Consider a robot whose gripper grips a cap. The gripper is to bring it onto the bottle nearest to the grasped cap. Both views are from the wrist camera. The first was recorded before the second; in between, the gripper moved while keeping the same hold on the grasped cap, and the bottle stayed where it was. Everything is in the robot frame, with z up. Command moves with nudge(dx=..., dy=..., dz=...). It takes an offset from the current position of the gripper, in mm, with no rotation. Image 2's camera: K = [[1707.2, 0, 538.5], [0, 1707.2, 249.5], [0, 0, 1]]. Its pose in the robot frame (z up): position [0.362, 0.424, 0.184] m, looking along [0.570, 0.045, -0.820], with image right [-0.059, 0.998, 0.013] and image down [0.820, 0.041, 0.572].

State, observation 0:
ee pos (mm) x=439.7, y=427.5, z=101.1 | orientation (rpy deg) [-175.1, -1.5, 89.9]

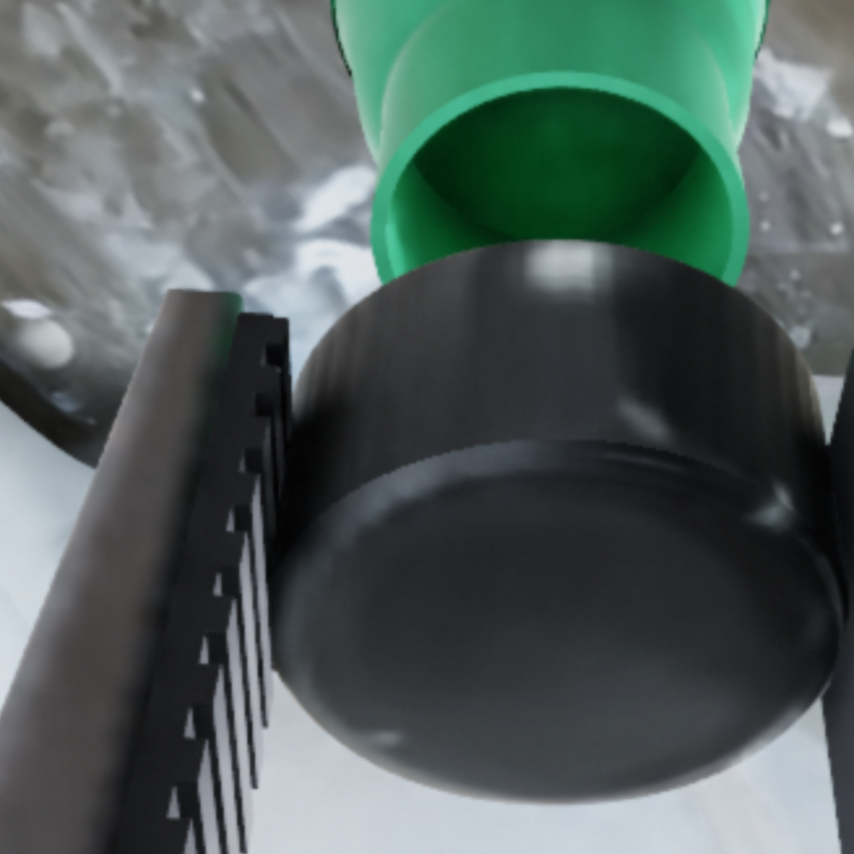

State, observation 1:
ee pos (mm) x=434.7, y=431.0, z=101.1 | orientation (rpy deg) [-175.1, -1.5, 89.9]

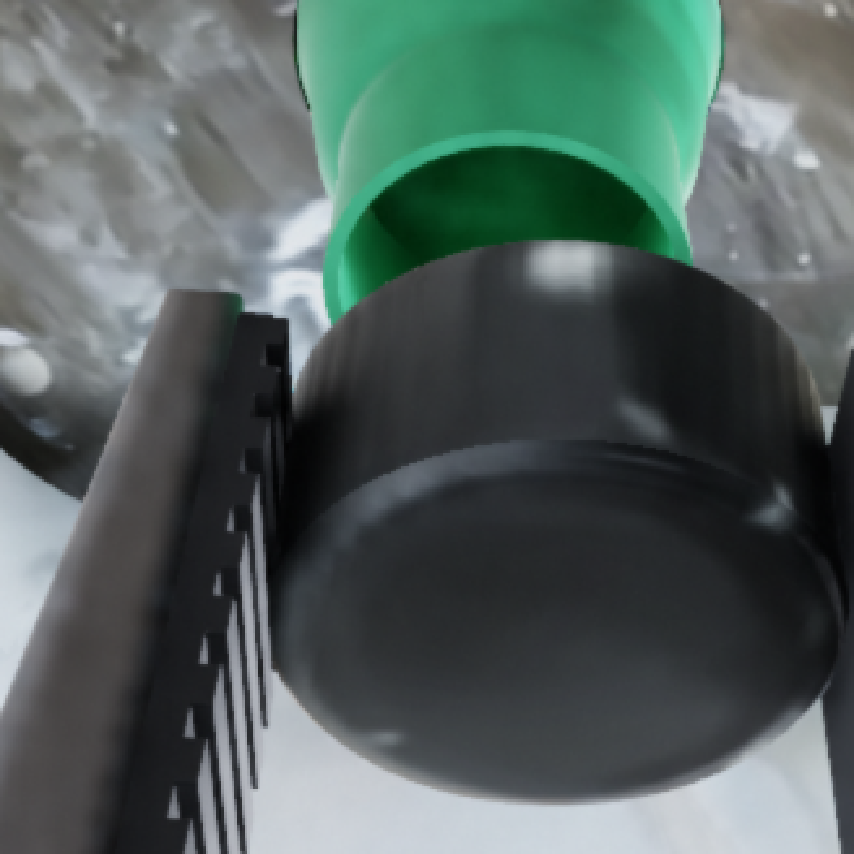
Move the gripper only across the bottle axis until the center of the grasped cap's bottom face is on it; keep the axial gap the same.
nudge(dx=0.3, dy=-3.1, dz=0.0)
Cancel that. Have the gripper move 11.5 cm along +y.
nudge(dx=0.0, dy=115.0, dz=0.0)
